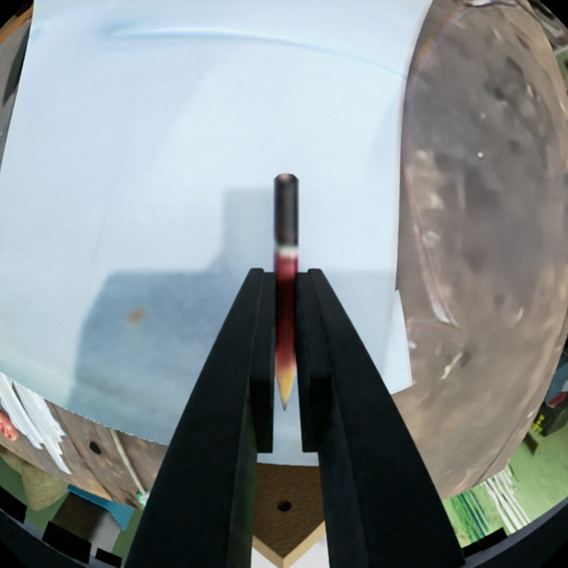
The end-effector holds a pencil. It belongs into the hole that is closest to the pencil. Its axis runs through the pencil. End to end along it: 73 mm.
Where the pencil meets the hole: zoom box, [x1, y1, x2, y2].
[160, 290, 390, 520]
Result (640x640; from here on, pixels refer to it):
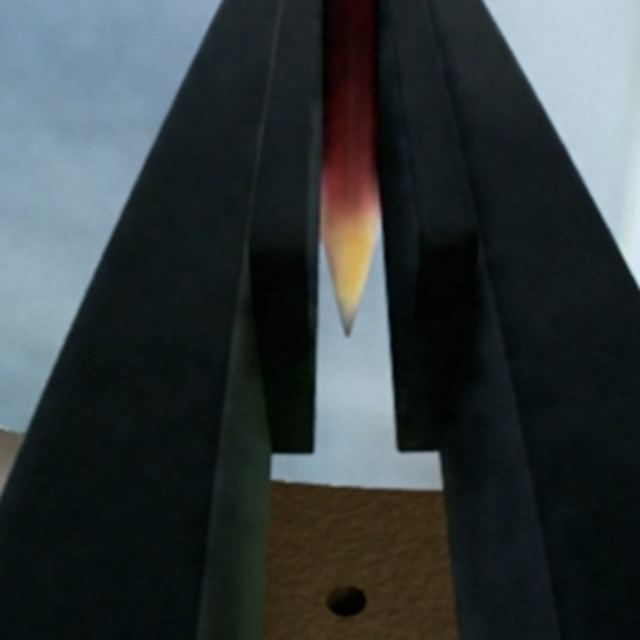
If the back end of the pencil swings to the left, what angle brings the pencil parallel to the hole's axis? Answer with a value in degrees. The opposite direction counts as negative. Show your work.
Leading end at (347, 336)
30 mm back along its center line: (349, 96)
If it were straight, that would be at (347, 106)
The difference has a component of 3.1 px to the right
At about 9.79 px/mm, that's 3.1 / 9.79 = 0.3 mm
Its back end leans asin(0.3 / 30) = 1° that way, so its leading end points to the left
So: +1
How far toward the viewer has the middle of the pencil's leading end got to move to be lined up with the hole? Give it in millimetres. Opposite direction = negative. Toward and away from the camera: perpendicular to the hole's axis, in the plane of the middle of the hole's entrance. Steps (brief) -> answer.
Leading end at (347, 336), hole at (346, 600)
Gap along the axis ≈ 63.4 mm
Pushed straight in, it lands at (348, 593)
Its miss has a component of 7.3 px away from the viewer
Scale that way ≈ 4.61 px/mm
Offset = 7.3 / 4.61 = 1.6 mm
So: +1.6
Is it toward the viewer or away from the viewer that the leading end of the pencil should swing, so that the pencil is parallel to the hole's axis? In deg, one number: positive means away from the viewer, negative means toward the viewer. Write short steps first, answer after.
Leading end at (347, 336)
30 mm back along its center line: (349, 96)
If it were straight, that would be at (347, 106)
The difference has a component of 11.4 px away from the viewer
At about 3.71 px/mm, that's 11.4 / 3.71 = 3.1 mm
Its back end leans asin(3.1 / 30) = 6° that way, so its leading end points toward the viewer
So: +6
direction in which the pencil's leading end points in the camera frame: [-0.01, 0.99, 0.13]
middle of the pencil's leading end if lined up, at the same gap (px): (344, 344)
